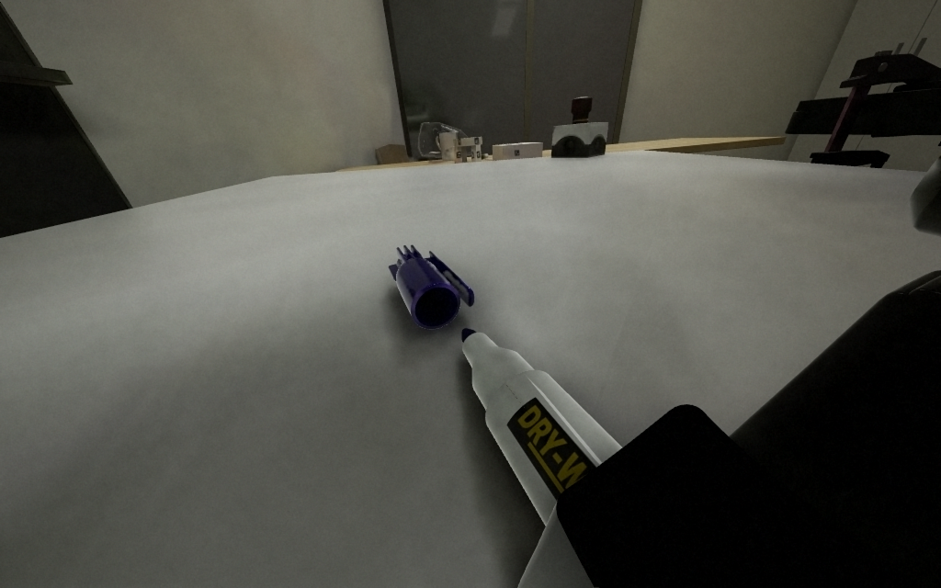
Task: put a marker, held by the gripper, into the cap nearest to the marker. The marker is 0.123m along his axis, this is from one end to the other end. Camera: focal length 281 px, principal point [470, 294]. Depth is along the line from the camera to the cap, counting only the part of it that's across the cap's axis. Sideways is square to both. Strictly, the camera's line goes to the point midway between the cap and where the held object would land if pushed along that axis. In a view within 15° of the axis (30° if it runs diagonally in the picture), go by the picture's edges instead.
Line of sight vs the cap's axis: 34°
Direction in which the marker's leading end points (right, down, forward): [-0.39, -0.38, 0.84]
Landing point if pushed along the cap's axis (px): [449, 310]
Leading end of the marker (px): [464, 330]
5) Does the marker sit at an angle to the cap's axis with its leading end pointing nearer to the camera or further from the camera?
Further
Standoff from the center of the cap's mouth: 11.2 mm
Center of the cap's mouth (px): [436, 307]
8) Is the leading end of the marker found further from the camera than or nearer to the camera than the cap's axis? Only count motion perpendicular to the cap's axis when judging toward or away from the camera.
Further
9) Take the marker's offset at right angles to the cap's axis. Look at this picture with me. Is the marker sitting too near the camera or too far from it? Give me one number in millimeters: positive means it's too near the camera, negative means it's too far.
-3.8 mm
